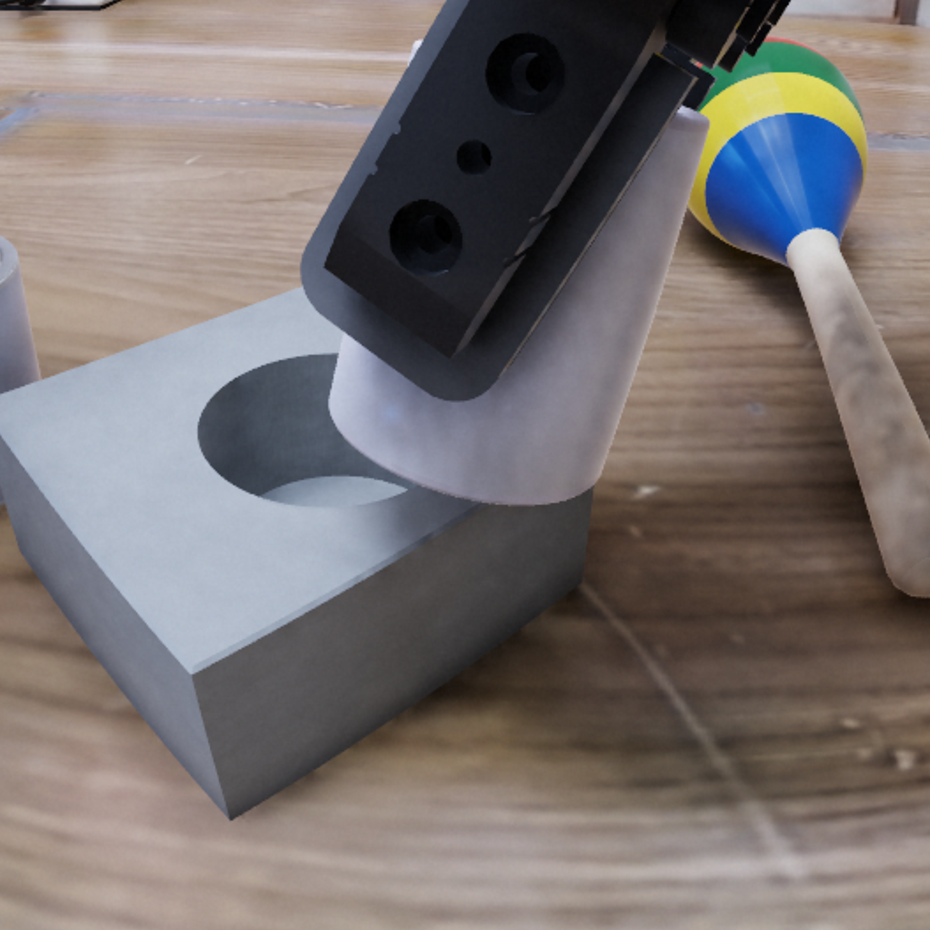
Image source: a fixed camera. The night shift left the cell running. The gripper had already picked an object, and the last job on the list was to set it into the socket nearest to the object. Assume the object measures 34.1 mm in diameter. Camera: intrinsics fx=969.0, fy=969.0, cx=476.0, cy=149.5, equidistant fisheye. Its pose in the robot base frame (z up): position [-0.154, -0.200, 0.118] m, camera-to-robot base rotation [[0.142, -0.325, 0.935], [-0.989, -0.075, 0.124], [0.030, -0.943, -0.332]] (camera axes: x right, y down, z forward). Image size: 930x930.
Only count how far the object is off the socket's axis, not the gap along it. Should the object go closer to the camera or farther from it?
Farther
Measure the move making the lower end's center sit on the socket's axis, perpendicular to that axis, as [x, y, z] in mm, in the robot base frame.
[19.4, 23.3, 0.0]
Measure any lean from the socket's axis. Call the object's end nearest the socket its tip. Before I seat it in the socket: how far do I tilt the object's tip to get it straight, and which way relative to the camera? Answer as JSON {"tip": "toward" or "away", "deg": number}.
{"tip": "away", "deg": 9}
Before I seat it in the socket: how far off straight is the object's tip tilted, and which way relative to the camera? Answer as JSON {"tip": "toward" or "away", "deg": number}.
{"tip": "toward", "deg": 9}
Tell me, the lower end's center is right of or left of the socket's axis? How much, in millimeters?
Right, 18.2 mm
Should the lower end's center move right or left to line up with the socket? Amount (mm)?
Left, 18.2 mm
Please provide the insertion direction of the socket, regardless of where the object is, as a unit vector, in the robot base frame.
[0.00, 0.00, -1.00]
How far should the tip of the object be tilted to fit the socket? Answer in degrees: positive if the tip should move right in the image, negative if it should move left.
+13°
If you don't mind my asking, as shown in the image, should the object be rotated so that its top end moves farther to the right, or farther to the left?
Its top end should move 13° farther to the left.
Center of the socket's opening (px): (329, 422)
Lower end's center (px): (466, 431)
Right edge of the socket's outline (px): (461, 420)
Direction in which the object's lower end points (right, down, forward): [-0.25, 0.96, 0.15]
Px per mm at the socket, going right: 6.7
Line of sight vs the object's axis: 65°
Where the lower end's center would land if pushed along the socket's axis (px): (463, 527)
